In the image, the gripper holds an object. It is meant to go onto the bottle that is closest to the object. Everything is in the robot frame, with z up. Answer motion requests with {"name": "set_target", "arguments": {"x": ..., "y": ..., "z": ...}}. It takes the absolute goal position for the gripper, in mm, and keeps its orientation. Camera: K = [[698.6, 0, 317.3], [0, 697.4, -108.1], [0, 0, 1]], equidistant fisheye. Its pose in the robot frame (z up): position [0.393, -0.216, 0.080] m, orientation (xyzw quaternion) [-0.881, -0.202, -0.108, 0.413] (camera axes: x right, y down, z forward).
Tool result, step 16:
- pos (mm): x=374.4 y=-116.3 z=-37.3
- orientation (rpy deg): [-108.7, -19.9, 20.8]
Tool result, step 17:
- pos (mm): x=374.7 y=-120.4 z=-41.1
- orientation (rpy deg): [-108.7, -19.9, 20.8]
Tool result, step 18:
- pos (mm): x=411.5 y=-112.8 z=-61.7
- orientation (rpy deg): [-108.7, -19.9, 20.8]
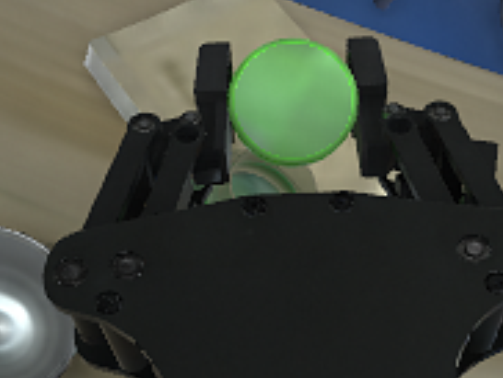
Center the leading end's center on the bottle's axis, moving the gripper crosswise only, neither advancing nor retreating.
{"name": "set_target", "arguments": {"x": 416.7, "y": -126.4, "z": -61.7}}
